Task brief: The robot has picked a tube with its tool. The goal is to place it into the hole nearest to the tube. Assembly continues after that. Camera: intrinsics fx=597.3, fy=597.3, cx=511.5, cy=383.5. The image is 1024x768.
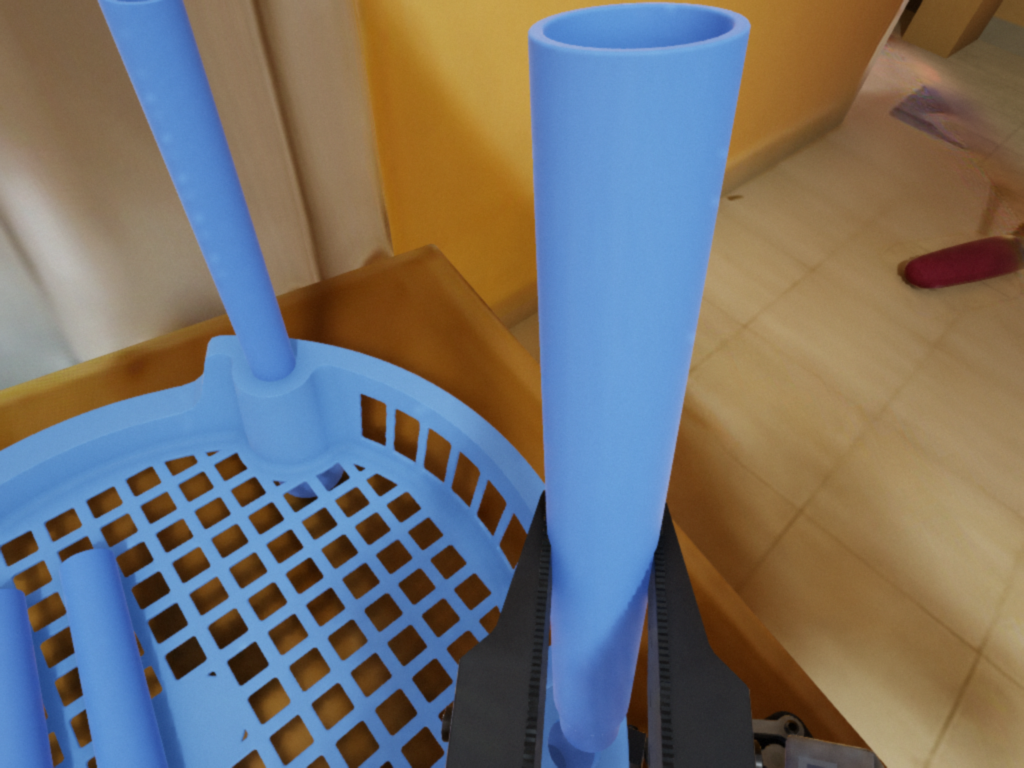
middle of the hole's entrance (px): (574, 743)
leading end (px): (589, 720)
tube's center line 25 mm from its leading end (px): (591, 686)
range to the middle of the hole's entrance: 24.1 cm
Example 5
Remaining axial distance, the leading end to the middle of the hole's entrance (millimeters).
Unclear from nearly end-on: roughly 24 to 49 mm. A side view would help.
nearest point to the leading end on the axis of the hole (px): (593, 728)
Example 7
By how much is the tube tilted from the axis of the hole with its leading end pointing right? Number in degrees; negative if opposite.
8.3
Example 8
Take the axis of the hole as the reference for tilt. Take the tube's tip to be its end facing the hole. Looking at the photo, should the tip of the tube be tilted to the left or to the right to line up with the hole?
To the left.
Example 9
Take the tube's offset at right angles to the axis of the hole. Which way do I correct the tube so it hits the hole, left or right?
right
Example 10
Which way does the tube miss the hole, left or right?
left
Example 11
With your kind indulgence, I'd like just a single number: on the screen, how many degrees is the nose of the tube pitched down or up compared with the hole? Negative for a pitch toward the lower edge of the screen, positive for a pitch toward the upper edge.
-10.4°
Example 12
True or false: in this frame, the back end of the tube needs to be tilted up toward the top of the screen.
False
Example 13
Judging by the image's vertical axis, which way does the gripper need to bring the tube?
Down
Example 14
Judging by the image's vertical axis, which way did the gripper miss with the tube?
Up
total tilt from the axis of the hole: 13.3 degrees
